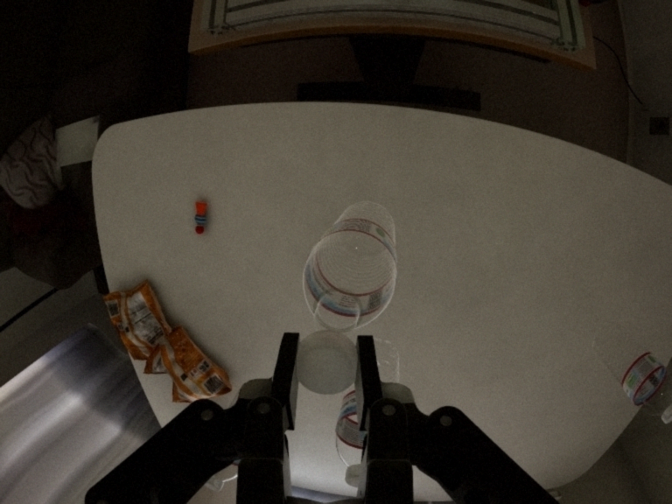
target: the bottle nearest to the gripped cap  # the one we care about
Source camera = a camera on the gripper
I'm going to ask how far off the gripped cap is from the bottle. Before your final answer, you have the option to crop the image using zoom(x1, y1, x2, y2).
zoom(260, 260, 390, 390)
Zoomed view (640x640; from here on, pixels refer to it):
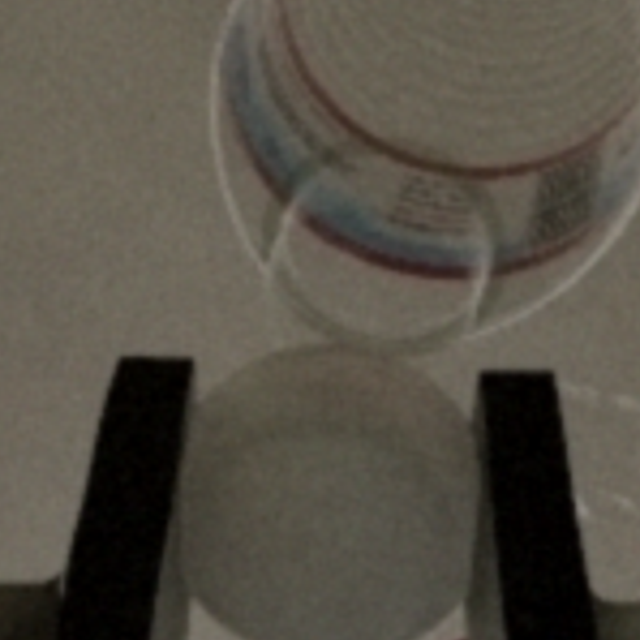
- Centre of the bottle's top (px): (368, 299)
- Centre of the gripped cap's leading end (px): (329, 481)
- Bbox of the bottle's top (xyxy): [263, 205, 476, 387]
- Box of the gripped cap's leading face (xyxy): [176, 341, 481, 608]
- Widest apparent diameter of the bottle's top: 214 px
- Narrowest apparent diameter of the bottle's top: 177 px
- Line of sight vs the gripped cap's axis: 27°
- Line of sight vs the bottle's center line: 33°
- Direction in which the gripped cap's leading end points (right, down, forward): [-0.03, -0.11, 0.99]
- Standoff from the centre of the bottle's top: 22.9 mm
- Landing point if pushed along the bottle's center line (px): (370, 347)
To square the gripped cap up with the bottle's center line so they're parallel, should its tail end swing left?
Yes
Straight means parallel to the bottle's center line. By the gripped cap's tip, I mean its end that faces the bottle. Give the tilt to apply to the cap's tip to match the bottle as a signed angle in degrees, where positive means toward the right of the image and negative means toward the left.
+7°
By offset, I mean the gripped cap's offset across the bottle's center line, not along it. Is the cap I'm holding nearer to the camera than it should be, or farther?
It's farther than it should be.
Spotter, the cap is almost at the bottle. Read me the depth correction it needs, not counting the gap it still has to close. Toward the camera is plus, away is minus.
+5.8 mm
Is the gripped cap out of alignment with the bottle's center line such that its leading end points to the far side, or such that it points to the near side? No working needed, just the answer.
Far side
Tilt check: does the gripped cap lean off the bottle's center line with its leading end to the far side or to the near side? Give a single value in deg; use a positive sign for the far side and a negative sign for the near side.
15
